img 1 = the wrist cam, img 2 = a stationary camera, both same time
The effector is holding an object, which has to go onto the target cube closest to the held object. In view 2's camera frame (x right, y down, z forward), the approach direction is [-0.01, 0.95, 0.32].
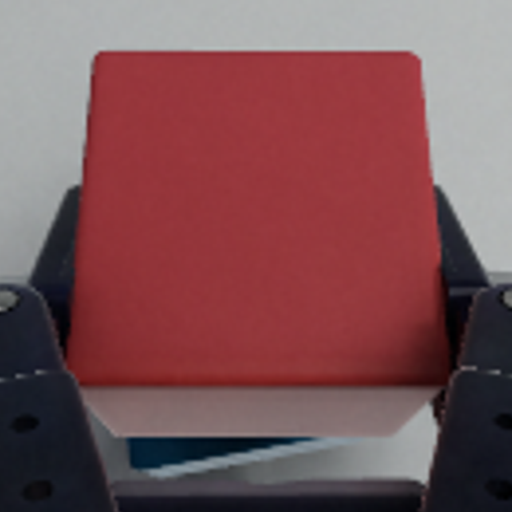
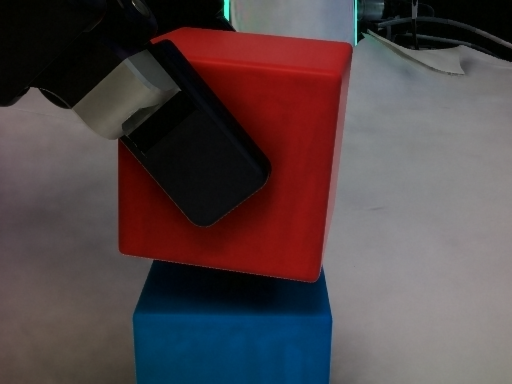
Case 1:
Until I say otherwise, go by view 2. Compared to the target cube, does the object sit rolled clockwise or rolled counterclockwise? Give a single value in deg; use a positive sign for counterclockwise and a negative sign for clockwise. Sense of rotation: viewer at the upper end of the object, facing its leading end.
-9.2
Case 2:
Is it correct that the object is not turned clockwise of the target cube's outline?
No
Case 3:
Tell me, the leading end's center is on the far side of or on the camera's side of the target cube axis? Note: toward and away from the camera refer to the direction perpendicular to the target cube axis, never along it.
camera's side
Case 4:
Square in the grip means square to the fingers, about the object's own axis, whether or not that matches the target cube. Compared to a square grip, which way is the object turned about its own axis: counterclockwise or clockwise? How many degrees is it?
clockwise, 0.3°
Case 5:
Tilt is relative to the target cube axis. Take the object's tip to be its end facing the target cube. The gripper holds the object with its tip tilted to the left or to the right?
The tip is tilted to the left.
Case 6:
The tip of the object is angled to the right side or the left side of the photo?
It is angled to the left side.
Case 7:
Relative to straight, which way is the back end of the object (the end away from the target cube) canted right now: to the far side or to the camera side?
Camera side
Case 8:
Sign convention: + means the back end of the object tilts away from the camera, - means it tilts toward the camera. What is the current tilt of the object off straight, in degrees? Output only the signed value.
-1.6
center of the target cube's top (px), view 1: (239, 314)
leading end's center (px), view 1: (254, 296)
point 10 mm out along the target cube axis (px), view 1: (238, 305)
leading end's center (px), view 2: (236, 230)
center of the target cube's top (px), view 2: (236, 272)
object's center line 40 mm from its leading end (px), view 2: (245, 84)
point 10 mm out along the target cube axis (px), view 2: (236, 239)
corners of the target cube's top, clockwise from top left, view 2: (160, 236), (319, 238), (333, 317), (130, 314)
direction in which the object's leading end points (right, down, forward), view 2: [-0.07, 0.94, 0.35]
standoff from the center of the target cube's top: 13.8 mm
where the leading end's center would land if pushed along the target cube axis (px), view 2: (236, 277)
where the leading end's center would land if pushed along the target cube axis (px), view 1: (254, 310)
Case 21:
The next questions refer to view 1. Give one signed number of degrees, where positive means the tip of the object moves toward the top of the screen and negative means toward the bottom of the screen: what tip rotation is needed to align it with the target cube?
3.8
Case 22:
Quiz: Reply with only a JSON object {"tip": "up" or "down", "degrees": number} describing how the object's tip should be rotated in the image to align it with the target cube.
{"tip": "up", "degrees": 3.8}
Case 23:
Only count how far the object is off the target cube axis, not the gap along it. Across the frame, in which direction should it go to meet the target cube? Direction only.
left
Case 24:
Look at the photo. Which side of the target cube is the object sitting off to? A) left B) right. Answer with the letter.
B
